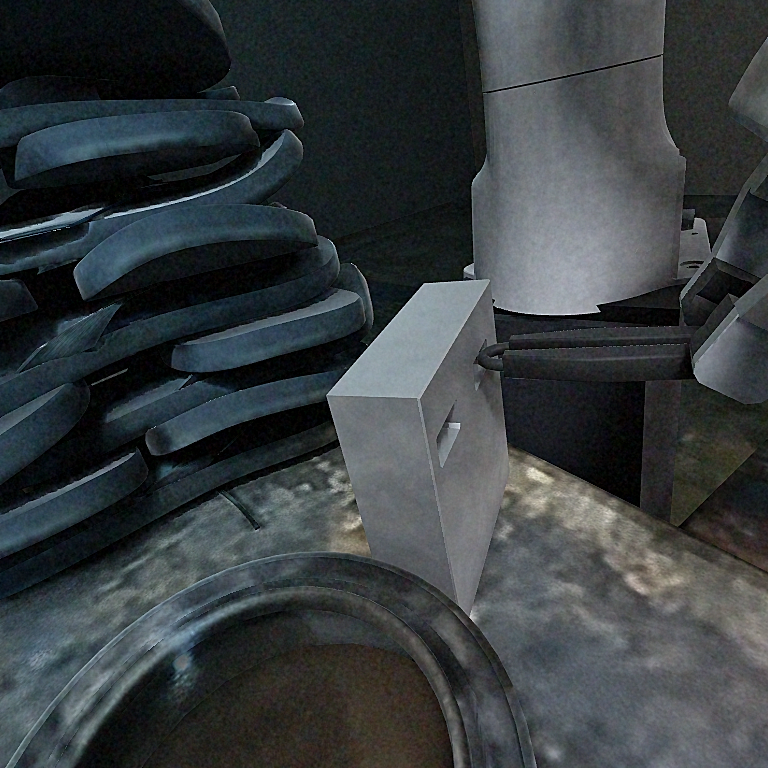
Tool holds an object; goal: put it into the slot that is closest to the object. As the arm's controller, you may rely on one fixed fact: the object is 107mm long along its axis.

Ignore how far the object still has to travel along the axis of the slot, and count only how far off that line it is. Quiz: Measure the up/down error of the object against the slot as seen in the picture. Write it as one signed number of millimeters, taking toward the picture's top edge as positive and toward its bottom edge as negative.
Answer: +2.4 mm
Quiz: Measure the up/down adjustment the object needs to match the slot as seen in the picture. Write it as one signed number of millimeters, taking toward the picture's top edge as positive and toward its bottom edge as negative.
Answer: -2.4 mm
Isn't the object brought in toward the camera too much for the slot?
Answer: Yes
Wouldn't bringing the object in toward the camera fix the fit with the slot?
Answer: No
